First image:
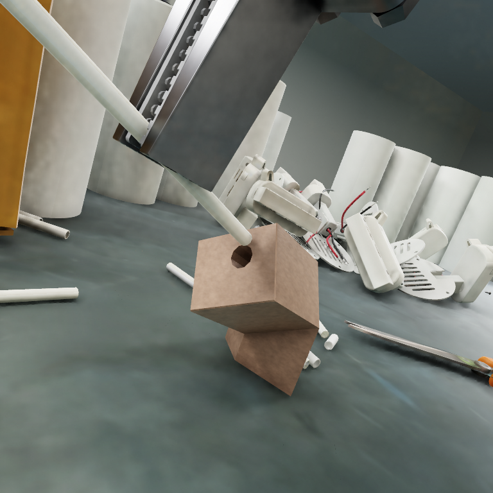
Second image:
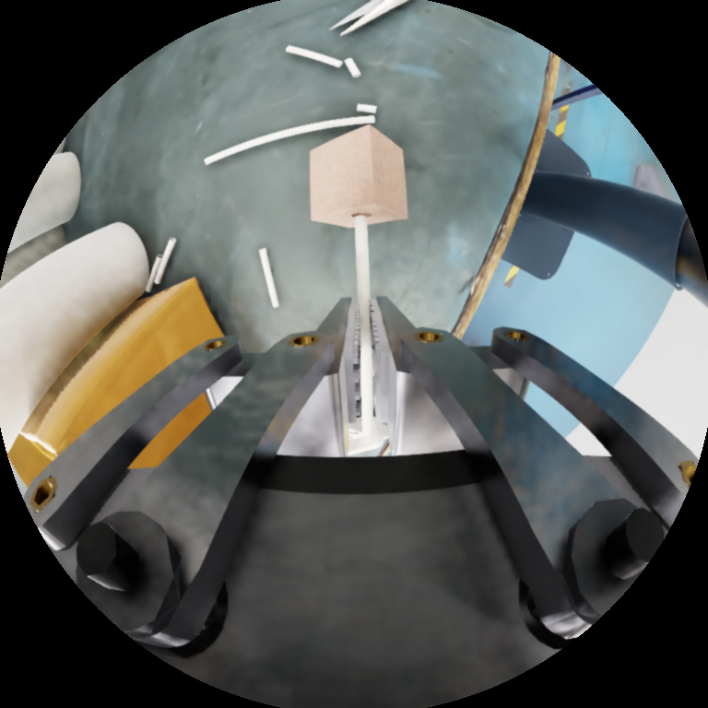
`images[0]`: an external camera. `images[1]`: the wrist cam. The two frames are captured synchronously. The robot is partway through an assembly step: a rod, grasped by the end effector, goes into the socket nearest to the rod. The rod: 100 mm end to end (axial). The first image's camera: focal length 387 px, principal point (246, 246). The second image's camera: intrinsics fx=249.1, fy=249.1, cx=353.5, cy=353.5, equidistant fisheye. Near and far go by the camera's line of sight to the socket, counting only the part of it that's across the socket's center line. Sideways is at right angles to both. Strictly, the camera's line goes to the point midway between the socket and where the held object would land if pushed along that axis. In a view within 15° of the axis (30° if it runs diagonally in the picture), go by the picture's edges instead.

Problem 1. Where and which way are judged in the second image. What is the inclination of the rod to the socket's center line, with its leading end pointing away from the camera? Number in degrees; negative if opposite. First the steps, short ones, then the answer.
If it were straight, the rod would be seen about 75° from end-on
It's seen about 70° from end-on
Its rear end leans 75 - 70 = 5° towards the camera, so its leading end points away from the camera
So: 5
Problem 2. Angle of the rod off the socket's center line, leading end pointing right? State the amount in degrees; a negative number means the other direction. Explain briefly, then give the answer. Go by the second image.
Leading end at (360, 217)
50 mm back along its center line: (365, 329)
If it were straight, that would be at (364, 328)
The difference has a component of 0.8 px right
At about 2.26 px/mm, that's 0.8 / 2.26 = 0.4 mm
Its rear end leans asin(0.4 / 50) = 0° that way
So: 0
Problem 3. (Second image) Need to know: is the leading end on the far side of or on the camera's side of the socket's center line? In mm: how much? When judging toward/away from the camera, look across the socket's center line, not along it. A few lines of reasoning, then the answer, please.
The second image: leading end at (360, 217), socket at (361, 215)
The first image: leading end at (245, 239), socket at (241, 256)
Let g be the gap along the axis, d the offset away from the second image's camera, and s the offset to the right in the second image
s ≈ -0.5 mm
In the second image it looks 1.0 mm out along the axis: 0.97 g + 0.26 d = 1.0
In the first image it looks -6.0 mm across the axis (down is positive): 1.0 d - 0.05 s = -6.0
Solving: g = 2.6 mm, d = -6.0 mm
So: Camera's side, 6.0 mm
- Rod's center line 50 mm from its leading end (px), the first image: (162, 152)
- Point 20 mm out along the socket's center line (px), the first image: (210, 234)
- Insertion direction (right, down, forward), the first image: [0.51, 0.39, 0.76]
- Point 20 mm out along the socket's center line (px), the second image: (363, 256)
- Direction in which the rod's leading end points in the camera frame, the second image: [-0.04, -0.98, -0.20]
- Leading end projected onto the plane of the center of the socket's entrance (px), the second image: (360, 211)
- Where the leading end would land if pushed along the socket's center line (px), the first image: (249, 242)
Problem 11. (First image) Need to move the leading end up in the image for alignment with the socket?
No
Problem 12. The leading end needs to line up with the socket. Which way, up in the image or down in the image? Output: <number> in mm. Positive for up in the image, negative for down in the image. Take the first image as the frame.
-6.0
